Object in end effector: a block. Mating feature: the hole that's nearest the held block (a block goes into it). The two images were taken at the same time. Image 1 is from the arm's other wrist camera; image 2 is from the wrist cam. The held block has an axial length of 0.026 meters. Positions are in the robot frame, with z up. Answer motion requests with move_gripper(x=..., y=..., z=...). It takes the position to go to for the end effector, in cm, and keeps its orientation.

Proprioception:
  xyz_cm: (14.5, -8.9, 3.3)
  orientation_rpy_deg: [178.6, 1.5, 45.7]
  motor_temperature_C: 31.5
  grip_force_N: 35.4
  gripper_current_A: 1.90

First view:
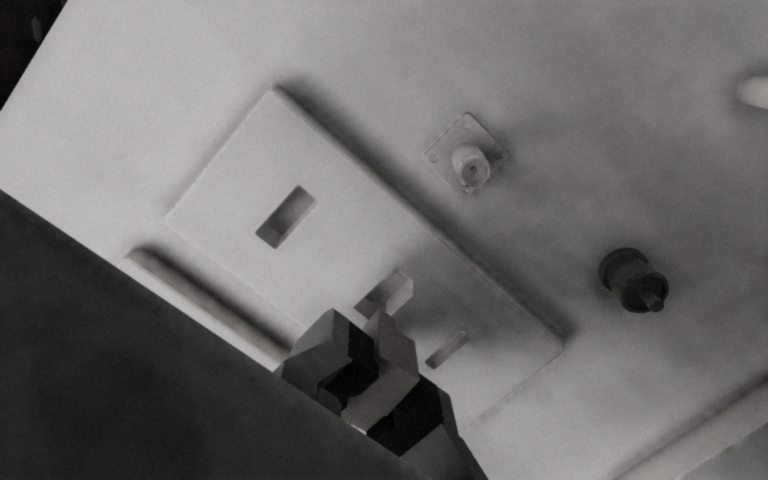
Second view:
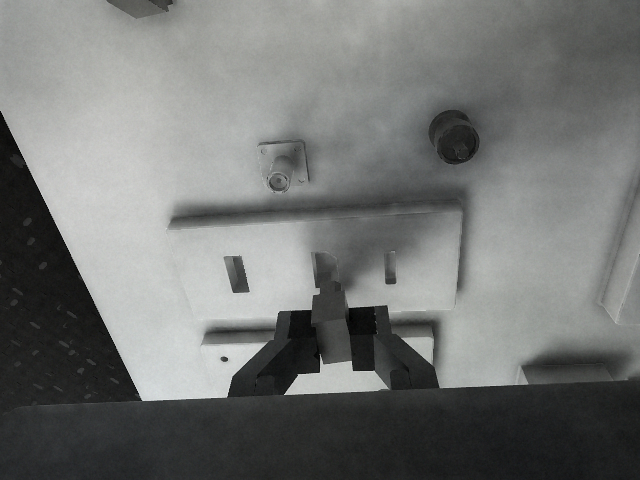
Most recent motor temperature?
31.5 C

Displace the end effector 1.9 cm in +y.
move_gripper(x=14.5, y=-7.0, z=3.3)

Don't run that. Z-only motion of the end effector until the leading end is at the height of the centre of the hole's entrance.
move_gripper(x=14.5, y=-8.9, z=2.6)
